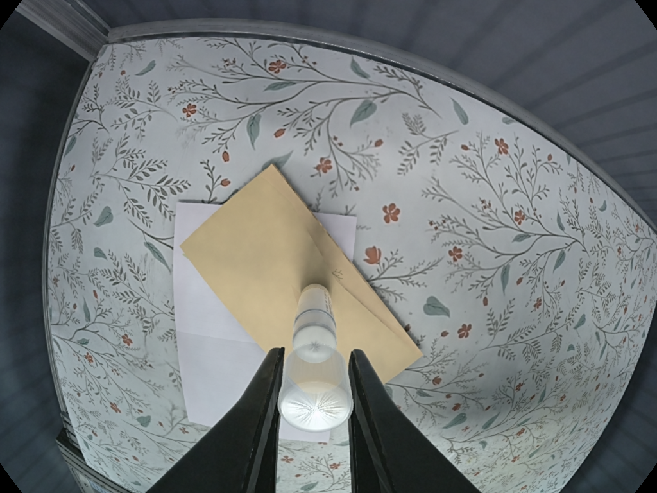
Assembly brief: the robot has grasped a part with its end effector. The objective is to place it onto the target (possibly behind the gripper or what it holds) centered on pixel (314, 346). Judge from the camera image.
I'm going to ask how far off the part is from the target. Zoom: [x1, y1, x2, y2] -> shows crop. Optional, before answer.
[240, 290, 390, 440]
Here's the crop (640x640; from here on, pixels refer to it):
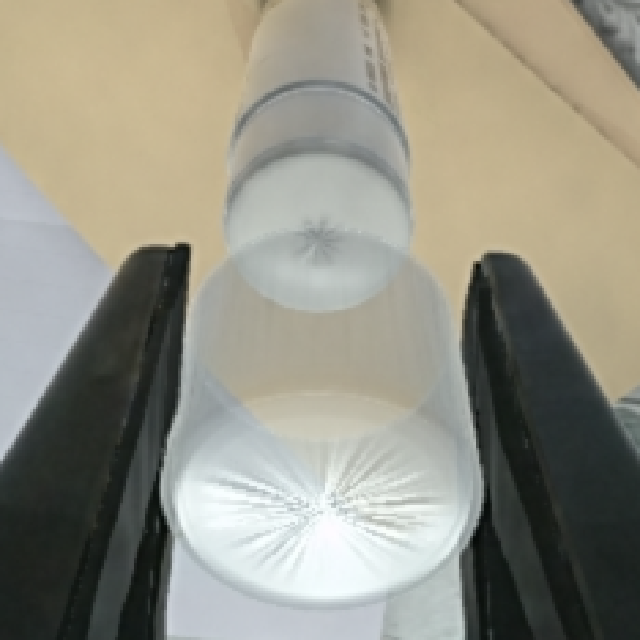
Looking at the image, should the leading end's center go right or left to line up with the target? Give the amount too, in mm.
0.4 mm left
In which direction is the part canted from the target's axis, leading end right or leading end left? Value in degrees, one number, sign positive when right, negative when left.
0
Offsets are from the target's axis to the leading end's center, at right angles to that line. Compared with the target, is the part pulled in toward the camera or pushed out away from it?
Pulled in
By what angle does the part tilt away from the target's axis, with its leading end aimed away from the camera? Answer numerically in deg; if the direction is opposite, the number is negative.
-2
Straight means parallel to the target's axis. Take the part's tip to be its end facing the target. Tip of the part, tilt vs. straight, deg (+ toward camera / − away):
2°
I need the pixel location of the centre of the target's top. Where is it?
[318, 240]
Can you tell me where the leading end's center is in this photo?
[321, 340]
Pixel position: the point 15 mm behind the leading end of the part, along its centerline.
[321, 433]
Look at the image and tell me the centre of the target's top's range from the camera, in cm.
14.0 cm
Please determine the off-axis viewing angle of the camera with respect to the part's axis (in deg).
33
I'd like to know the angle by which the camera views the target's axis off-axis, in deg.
26
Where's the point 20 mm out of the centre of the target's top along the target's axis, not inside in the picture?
[317, 322]
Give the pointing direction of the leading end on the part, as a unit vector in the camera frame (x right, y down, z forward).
[-0.04, -0.12, 0.99]
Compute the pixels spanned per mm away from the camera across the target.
7.5
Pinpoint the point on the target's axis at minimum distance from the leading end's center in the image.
[317, 358]
